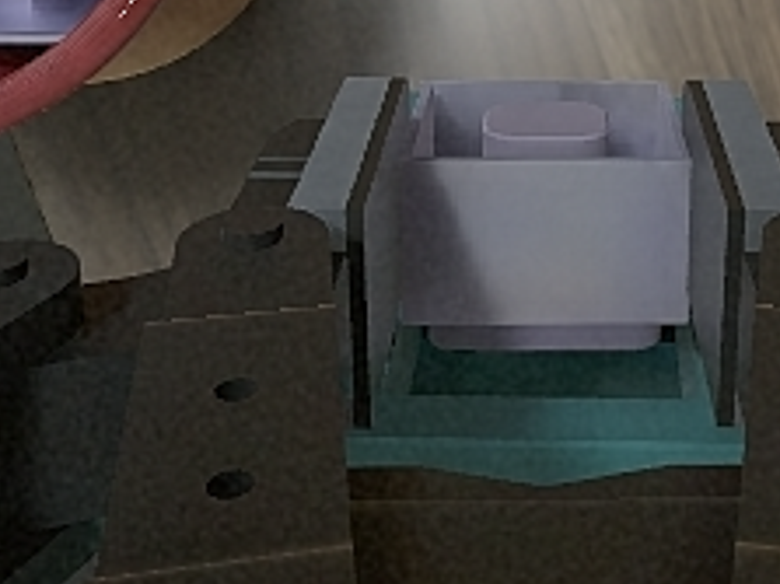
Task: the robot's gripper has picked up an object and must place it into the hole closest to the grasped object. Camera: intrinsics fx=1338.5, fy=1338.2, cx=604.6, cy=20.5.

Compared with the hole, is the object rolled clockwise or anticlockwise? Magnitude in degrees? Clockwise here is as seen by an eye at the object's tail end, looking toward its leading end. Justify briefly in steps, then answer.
Across its leading end, its midline runs from (436,302) to (653,301)
Matched to the hole, that would run from (436,300) to (653,302)
So it's rolled about 2° anticlockwise
So: Anticlockwise, 2°
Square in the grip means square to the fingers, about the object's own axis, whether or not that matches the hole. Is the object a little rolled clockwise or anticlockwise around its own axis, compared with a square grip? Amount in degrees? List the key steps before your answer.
Across its leading end, its midline runs from (436,302) to (653,301)
Square in the fingers, that would run from (436,302) to (653,301)
So it's rolled about 0°
So: 0°
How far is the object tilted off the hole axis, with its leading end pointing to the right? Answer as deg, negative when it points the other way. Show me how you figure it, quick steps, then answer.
Leading end at (545,301)
20 mm back along its center line: (546,146)
If it were straight, that would be at (547,151)
The difference has a component of 1.5 px to the left
At about 8.41 px/mm, that's 1.5 / 8.41 = 0.2 mm
Its tail end leans asin(0.2 / 20) = 1° that way, so its leading end points to the right
So: 1
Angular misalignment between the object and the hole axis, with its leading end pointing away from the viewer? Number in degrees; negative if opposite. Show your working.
If it were straight, the object would be seen about 60° from end-on
It's seen about 65° from end-on
Its tail end leans 65 - 60 = 5° away from the viewer, so its leading end points toward the viewer
So: -5
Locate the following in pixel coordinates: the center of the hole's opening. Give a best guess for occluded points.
(546,315)
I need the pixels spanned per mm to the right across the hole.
8.1
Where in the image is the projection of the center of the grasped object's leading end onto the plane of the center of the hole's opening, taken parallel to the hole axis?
(545,316)
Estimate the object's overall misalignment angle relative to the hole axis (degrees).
5°
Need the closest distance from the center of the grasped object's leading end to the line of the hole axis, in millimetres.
0.4 mm
